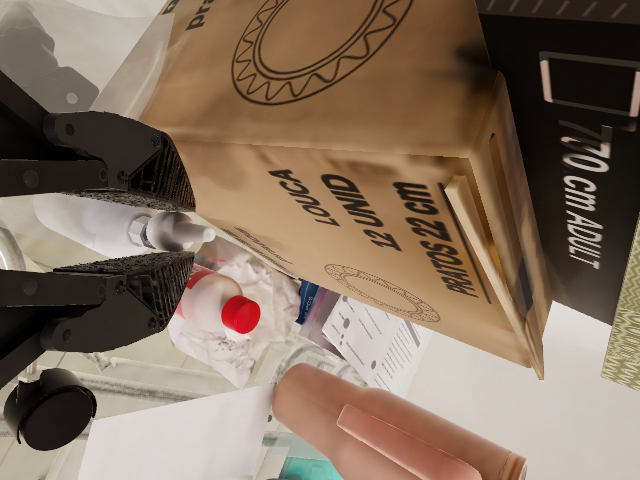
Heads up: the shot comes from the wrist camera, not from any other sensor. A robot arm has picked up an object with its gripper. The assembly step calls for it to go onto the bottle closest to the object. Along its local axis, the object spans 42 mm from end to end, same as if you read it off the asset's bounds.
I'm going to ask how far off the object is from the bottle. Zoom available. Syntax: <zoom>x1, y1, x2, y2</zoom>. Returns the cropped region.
<zoom>120, 170, 250, 300</zoom>
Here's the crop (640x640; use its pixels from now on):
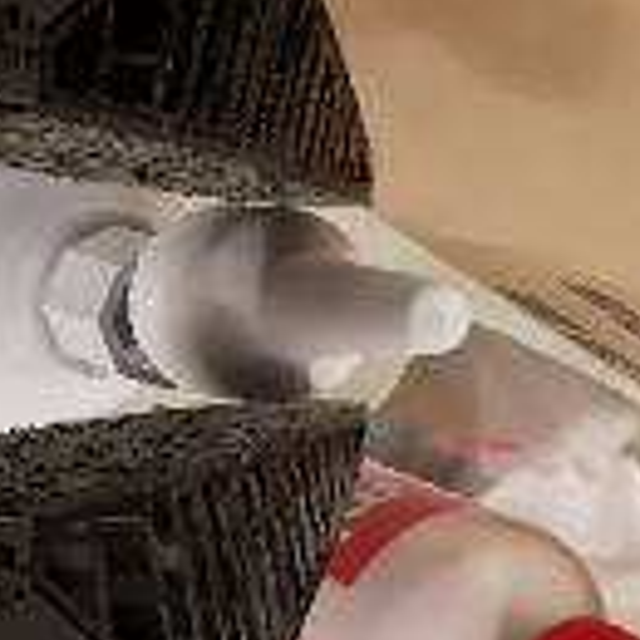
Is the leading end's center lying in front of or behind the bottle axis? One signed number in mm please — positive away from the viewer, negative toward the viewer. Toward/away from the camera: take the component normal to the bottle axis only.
4
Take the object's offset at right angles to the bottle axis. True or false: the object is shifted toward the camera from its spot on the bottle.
False
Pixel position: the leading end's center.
(223, 301)
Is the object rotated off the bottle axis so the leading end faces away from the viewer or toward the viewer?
away
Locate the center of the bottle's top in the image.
(170, 317)
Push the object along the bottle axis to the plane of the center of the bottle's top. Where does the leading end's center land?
(214, 298)
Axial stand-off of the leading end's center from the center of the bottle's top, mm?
2 mm
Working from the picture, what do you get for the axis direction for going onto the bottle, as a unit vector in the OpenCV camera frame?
[-0.77, -0.19, 0.61]
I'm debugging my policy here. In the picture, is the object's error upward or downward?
Upward
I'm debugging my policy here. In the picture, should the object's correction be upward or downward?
Downward
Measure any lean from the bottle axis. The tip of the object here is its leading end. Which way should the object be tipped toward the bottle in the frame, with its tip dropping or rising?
rising
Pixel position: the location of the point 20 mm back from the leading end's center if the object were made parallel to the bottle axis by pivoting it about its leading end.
(336, 338)
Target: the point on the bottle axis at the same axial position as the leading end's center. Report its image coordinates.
(179, 320)
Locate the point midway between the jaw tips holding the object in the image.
(326, 303)
